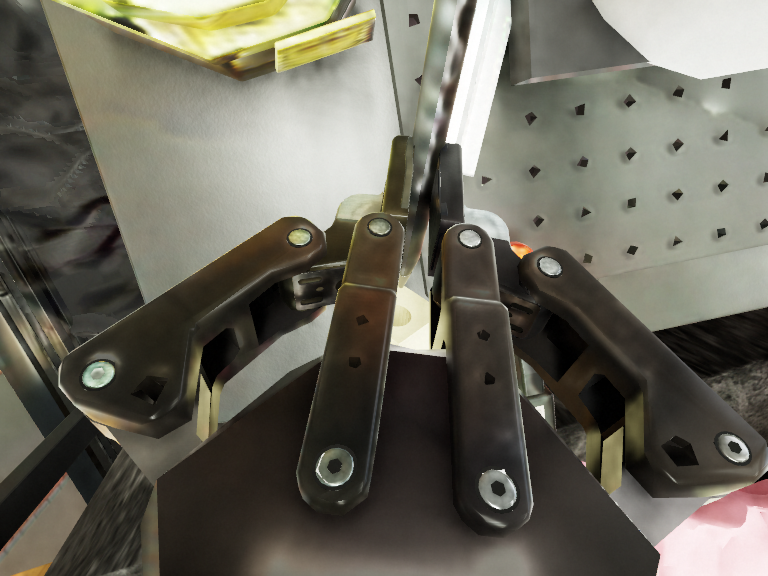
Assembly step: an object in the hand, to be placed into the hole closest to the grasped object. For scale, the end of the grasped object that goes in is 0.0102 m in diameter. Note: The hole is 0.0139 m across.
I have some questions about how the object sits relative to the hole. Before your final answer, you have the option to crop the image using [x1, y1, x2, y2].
[310, 200, 480, 370]
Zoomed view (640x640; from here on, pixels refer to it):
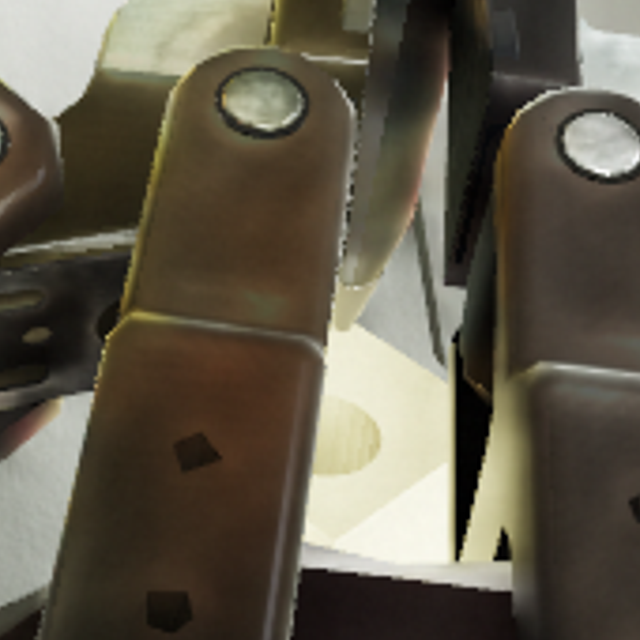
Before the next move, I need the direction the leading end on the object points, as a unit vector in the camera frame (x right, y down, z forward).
[-0.10, 0.64, 0.77]
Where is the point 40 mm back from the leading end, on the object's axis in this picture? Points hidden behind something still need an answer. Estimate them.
(395, 44)
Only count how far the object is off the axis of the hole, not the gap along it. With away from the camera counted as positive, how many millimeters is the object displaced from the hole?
2 mm
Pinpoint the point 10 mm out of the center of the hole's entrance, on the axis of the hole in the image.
(330, 366)
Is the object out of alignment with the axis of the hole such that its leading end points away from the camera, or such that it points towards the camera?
Away
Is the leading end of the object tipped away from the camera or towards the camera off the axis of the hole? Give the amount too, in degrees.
Away, 12°
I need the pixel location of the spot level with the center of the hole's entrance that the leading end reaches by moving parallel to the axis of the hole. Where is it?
(327, 422)
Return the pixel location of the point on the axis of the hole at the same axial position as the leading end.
(334, 336)
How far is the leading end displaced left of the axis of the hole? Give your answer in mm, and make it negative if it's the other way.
-1
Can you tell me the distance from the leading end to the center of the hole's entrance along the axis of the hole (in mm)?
14 mm
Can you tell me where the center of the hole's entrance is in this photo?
(320, 434)
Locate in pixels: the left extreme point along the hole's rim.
(259, 425)
